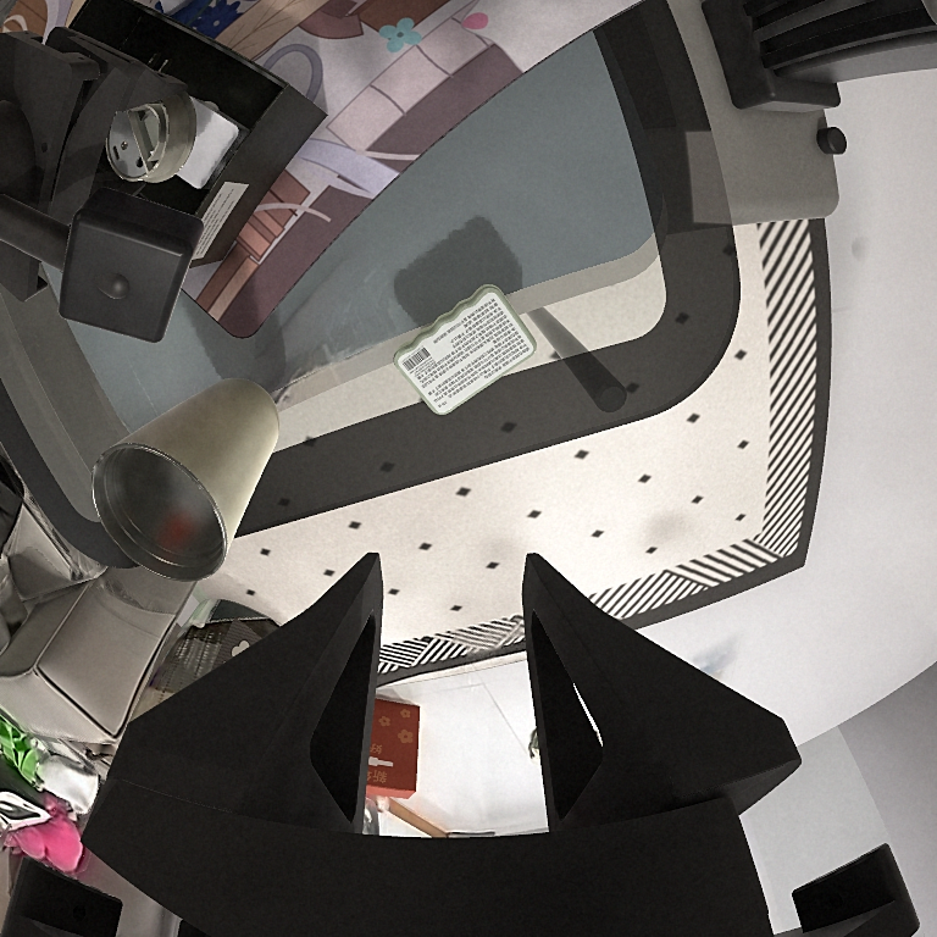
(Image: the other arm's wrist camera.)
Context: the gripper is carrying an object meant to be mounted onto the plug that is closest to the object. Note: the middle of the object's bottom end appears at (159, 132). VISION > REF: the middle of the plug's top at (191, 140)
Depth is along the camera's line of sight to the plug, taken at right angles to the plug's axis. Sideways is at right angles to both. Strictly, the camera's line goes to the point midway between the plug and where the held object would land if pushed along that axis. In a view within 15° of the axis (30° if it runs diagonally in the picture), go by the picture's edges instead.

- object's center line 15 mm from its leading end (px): (140, 135)
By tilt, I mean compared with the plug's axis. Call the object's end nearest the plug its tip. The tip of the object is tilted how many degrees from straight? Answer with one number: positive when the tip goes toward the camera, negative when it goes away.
+5°
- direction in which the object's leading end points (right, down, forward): [0.14, -0.63, 0.77]
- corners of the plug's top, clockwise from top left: (183, 92), (242, 129), (200, 192), (145, 153)
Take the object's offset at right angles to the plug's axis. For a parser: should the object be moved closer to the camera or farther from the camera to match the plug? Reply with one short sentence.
It should be moved closer to the camera.
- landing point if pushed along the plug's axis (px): (188, 139)
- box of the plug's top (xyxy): [145, 92, 242, 192]
